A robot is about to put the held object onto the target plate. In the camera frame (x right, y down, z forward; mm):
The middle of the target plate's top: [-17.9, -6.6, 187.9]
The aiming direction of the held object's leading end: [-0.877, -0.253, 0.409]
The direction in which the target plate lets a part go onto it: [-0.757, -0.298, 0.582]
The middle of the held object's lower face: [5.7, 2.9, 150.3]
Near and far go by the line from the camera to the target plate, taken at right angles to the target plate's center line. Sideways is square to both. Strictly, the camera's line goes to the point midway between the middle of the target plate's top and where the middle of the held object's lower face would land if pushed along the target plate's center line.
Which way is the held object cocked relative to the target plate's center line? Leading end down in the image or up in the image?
Down
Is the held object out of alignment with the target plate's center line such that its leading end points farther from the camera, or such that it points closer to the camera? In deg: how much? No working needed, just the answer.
Closer, 11°
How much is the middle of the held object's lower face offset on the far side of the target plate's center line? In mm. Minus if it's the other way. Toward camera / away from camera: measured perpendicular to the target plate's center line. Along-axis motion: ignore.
-16
